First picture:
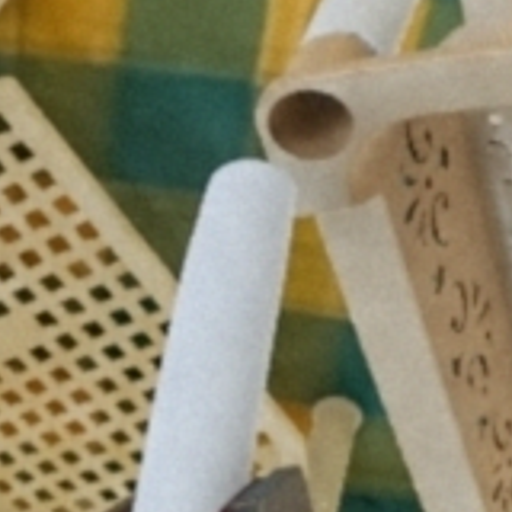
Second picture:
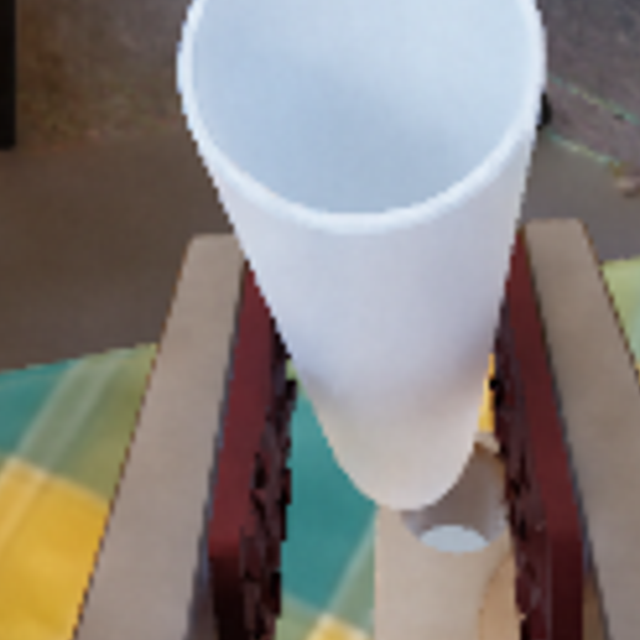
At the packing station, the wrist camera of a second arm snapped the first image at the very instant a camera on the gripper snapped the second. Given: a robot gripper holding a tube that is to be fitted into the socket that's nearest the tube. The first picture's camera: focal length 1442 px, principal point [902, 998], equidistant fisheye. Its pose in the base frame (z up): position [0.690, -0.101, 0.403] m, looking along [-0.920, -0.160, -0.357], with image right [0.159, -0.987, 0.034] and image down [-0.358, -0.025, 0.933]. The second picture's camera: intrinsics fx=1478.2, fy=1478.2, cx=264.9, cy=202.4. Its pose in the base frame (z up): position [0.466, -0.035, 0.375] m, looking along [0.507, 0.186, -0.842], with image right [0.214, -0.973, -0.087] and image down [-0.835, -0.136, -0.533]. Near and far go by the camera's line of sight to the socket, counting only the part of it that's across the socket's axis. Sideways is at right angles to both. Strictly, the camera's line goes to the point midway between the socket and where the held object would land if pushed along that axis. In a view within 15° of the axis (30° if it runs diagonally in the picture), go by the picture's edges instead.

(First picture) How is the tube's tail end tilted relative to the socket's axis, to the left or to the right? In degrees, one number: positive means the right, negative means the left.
8
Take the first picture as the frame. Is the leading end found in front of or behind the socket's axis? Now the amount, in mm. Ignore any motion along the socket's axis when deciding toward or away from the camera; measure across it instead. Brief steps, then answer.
The first picture: leading end at [253, 186], socket at [310, 125]
The second picture: leading end at [404, 448], socket at [455, 493]
Let g be the gap along the axis, d the offset away from the first picture's camera, and s the offset to the right in the first picture
s ≈ -5.2 mm
In the first picture it looks 13.2 mm out along the axis: 0.61 g + 0.79 d + 0.01 s = 13.2
In the second picture it looks 5.1 mm out along the axis: 0.36 g - 0.79 d - 0.49 s = 5.1
Solving: g = 16.3 mm, d = 4.2 mm
=> 4.2 mm behind
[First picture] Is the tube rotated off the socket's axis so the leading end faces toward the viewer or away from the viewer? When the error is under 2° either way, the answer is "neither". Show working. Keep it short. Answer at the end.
If it were straight, the tube would be seen about 40° from end-on
It's seen about 52° from end-on
Its tail end leans 52 - 40 = 12° away from the viewer, so its leading end points toward the viewer
=> Toward
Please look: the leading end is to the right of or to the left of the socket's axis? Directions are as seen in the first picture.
Left
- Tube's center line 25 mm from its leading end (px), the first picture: [227, 303]
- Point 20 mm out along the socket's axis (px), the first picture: [283, 191]
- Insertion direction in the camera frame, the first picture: [-0.03, -0.93, 0.36]
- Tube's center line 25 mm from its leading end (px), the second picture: [400, 412]
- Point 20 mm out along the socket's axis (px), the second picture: [458, 434]
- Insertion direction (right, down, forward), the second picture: [0.09, 0.53, 0.84]
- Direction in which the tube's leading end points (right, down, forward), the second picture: [0.11, 0.32, 0.94]
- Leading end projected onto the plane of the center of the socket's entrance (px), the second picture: [405, 495]
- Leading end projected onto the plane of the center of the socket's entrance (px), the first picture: [276, 133]
